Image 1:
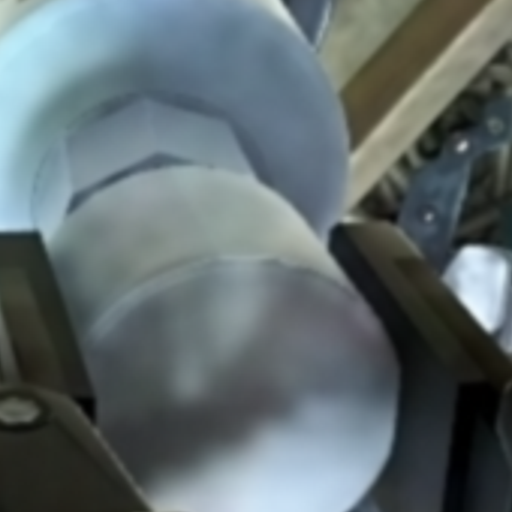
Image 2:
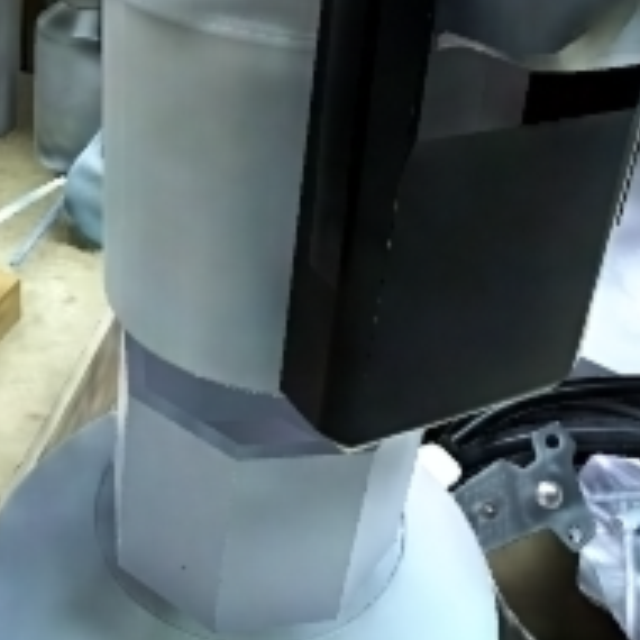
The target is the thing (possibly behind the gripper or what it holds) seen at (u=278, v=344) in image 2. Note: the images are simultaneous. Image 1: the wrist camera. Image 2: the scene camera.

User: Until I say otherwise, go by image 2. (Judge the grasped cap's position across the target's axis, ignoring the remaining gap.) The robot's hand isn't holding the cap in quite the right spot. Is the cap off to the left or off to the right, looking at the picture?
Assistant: It's off to the right.

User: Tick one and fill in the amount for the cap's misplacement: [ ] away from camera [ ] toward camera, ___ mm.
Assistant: Away from camera, 1.5 mm

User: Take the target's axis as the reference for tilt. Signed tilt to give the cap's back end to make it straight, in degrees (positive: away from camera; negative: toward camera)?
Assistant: -5°

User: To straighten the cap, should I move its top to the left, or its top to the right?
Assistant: Top to the right
